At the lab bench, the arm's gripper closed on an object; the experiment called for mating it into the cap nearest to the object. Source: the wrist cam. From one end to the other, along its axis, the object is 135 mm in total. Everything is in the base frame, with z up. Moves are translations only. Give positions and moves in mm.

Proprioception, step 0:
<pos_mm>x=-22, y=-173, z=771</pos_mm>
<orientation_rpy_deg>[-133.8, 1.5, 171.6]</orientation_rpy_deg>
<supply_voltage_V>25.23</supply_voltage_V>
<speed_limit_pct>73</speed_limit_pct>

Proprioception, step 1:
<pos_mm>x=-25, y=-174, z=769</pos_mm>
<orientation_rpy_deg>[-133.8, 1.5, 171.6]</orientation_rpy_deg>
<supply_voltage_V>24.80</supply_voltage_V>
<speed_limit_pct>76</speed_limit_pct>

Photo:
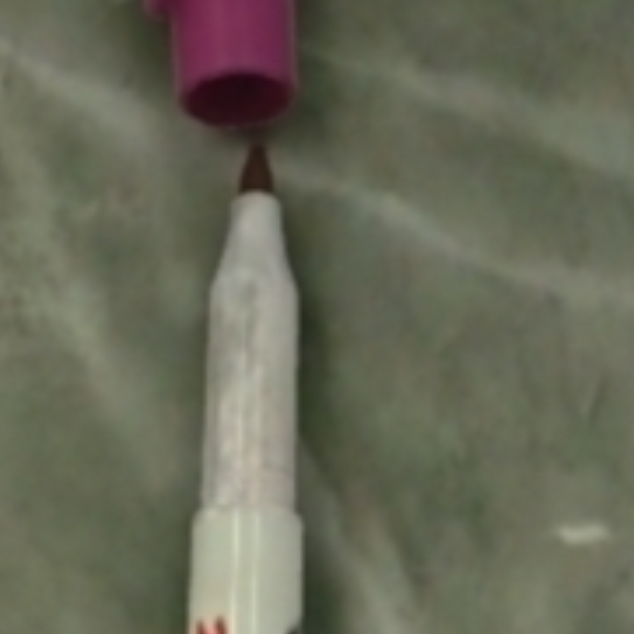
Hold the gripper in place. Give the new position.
x=-25, y=-174, z=769
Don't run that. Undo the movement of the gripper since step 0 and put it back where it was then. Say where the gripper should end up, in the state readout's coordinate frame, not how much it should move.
x=-22, y=-173, z=771
